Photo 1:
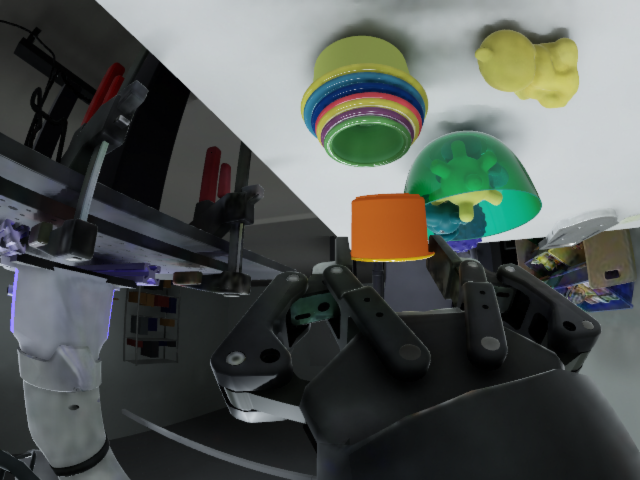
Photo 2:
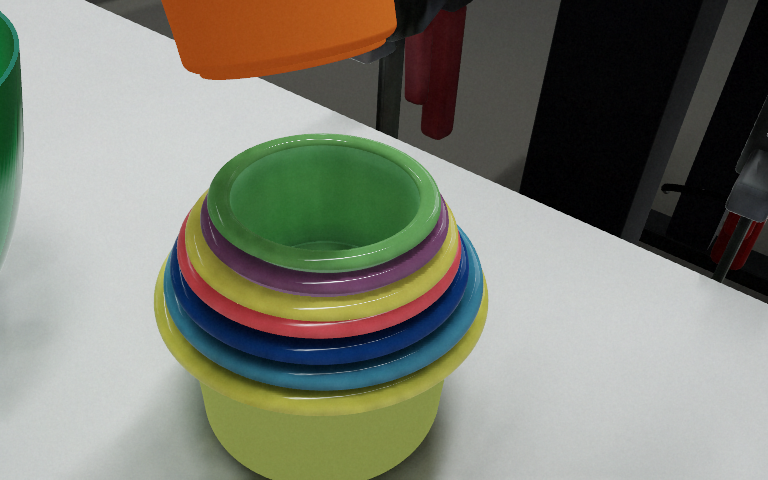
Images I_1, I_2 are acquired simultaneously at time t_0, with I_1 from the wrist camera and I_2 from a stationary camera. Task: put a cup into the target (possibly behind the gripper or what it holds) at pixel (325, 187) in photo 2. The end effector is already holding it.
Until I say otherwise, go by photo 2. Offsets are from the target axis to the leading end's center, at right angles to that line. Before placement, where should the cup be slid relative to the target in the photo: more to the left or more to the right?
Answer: It should be slid more to the right.

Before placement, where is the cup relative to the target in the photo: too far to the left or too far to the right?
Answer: It's too far to the left.

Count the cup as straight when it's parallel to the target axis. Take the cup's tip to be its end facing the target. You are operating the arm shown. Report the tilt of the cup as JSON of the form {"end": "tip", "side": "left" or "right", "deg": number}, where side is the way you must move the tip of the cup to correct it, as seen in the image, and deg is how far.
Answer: {"end": "tip", "side": "left", "deg": 11}

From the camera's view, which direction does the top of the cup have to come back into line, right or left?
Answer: Right

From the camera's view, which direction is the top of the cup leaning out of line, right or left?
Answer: Left

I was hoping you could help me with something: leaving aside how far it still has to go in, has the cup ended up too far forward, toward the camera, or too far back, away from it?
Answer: forward

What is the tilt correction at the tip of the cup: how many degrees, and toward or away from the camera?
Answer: 16° away from the camera

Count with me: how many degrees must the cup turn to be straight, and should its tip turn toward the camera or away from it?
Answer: 16 degrees, away from the camera.

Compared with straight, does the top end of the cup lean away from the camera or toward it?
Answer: away
